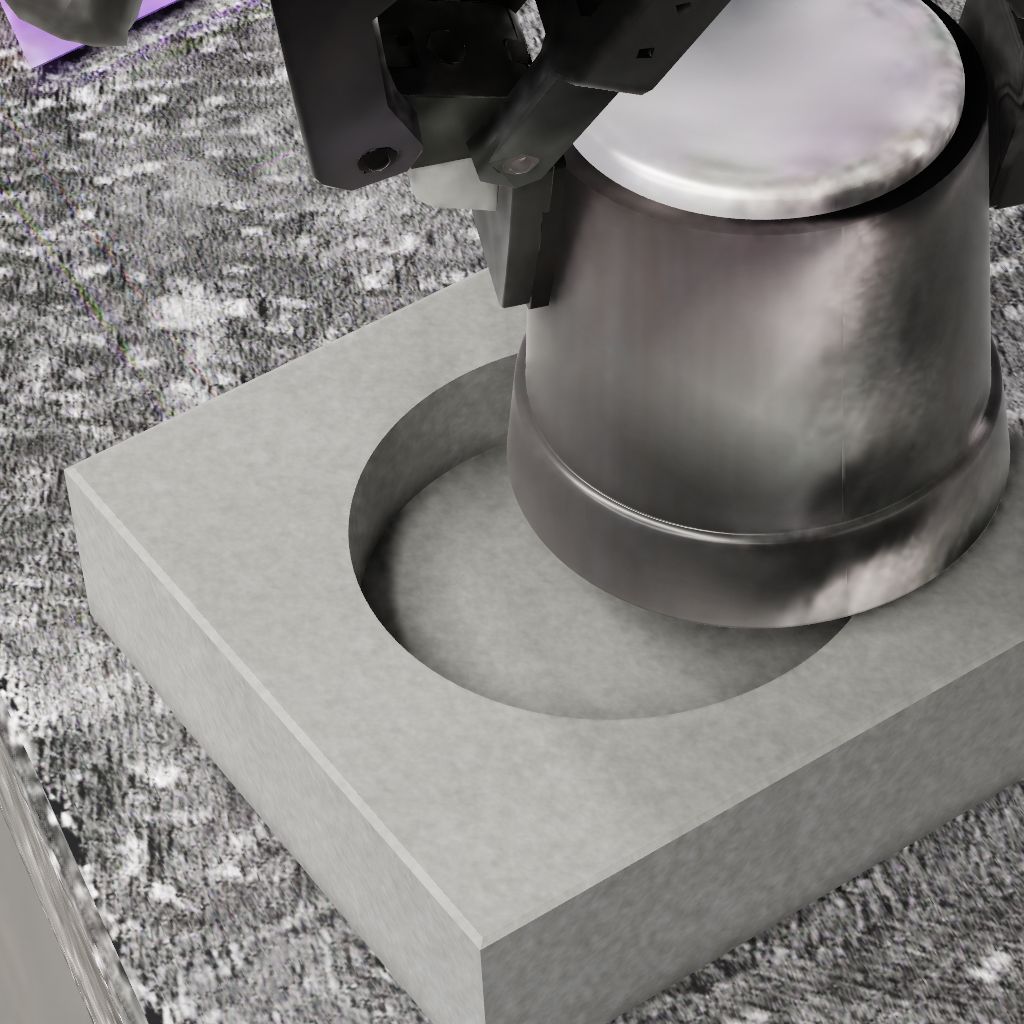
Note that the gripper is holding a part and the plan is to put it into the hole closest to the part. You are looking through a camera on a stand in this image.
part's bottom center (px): (757, 449)
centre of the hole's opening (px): (616, 518)
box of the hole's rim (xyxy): [348, 339, 884, 718]
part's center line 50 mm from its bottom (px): (762, 191)
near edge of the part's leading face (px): (761, 633)
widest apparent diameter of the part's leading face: 501 px
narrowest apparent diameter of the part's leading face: 346 px
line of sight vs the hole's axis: 45 deg
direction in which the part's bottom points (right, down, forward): [0.04, 0.71, 0.71]
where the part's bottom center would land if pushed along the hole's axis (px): (757, 450)
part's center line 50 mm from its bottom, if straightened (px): (762, 191)
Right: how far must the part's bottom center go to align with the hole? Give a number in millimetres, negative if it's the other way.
-20.9
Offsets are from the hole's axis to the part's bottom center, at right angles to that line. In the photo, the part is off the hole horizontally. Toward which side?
The right side
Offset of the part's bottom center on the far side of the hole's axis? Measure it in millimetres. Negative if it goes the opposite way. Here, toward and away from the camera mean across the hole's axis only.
14.4
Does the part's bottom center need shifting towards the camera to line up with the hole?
yes
